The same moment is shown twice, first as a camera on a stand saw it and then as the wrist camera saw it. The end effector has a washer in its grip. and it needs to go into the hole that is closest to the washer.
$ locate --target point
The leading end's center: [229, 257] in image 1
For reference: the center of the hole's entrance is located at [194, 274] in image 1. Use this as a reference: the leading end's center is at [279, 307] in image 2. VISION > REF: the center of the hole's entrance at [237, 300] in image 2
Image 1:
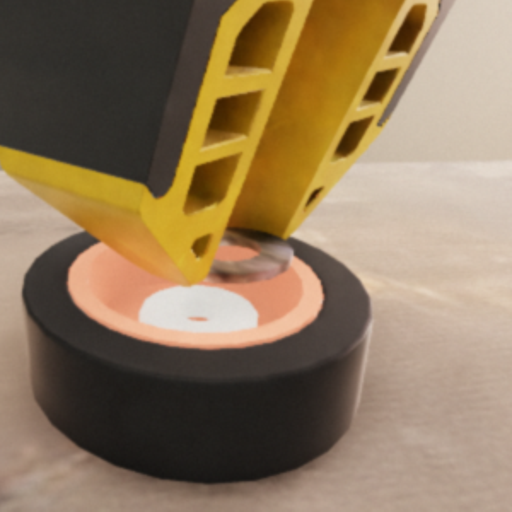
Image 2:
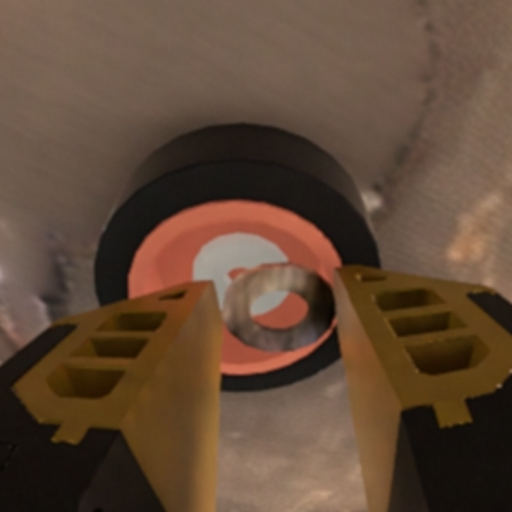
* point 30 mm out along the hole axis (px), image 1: [199, 126]
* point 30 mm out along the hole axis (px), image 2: [232, 404]
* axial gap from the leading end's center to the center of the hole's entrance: 1.4 mm
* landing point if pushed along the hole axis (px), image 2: [279, 303]
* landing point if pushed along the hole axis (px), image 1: [229, 263]

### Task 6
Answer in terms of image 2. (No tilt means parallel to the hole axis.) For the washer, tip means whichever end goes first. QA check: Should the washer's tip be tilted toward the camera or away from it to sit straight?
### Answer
The tip should be tilted 2° toward the camera.

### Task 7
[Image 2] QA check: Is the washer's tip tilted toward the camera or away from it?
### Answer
The tip is tilted 2° away from the camera.

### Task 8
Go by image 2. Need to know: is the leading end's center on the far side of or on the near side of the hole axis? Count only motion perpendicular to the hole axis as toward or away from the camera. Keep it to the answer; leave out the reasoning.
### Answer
far side
